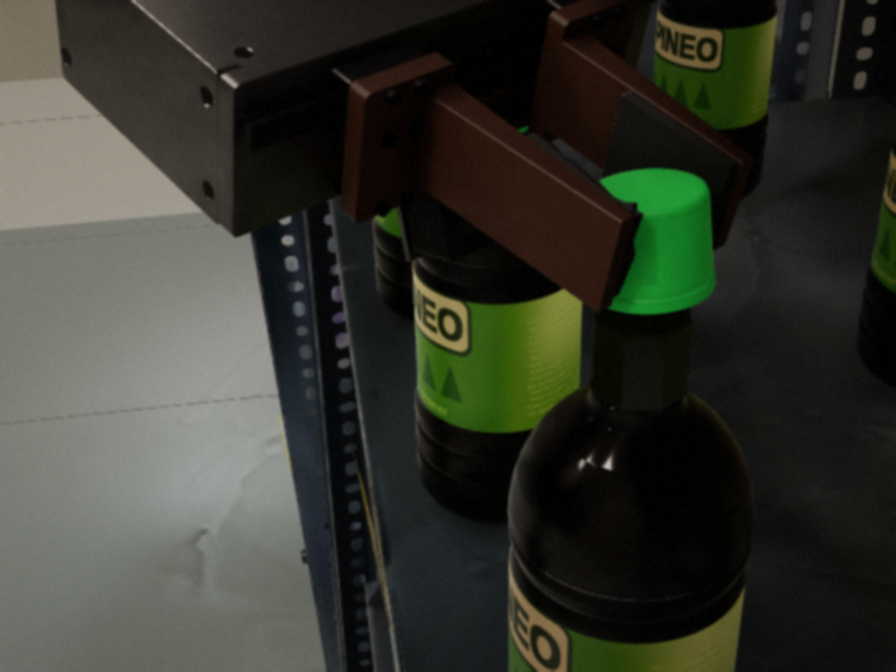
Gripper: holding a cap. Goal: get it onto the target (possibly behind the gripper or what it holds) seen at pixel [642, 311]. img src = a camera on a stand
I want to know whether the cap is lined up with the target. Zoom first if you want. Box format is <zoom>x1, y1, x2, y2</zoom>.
<zoom>480, 110, 760, 390</zoom>
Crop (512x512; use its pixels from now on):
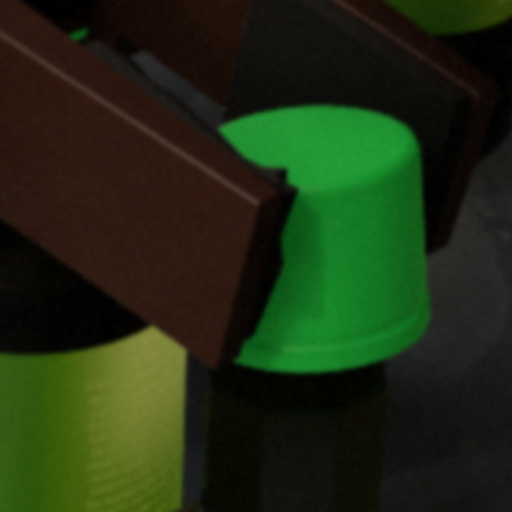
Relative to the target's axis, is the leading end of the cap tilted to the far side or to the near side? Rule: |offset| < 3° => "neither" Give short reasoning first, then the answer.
Leading end at (313, 320)
20 mm back along its center line: (307, 180)
If it were straight, that would be at (322, 185)
The difference has a component of 5.8 px to the far side
At about 3.69 px/mm, that's 5.8 / 3.69 = 1.6 mm
Its top leans asin(1.6 / 20) = 5° that way, so its leading end points to the near side
So: near side
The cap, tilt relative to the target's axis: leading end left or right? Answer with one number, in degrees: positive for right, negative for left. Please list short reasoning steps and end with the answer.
Leading end at (313, 320)
20 mm back along its center line: (307, 180)
If it were straight, that would be at (322, 185)
The difference has a component of 15.7 px left
At about 7.93 px/mm, that's 15.7 / 7.93 = 2.0 mm
Its top leans asin(2.0 / 20) = 6° that way, so its leading end points right
So: 6
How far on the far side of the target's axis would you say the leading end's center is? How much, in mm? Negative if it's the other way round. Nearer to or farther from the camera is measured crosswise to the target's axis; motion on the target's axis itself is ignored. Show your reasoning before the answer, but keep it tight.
Leading end at (313, 320), target at (297, 367)
Gap along the axis ≈ 6.0 mm
Pushed straight on, it lands at (310, 358)
Its miss has a component of 9.4 px to the far side
Scale that way ≈ 4.01 px/mm
Offset = 9.4 / 4.01 = 2.3 mm
So: 2.3
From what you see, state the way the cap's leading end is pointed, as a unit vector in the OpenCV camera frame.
[0.11, 0.88, 0.47]
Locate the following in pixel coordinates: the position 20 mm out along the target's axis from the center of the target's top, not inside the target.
(305, 235)
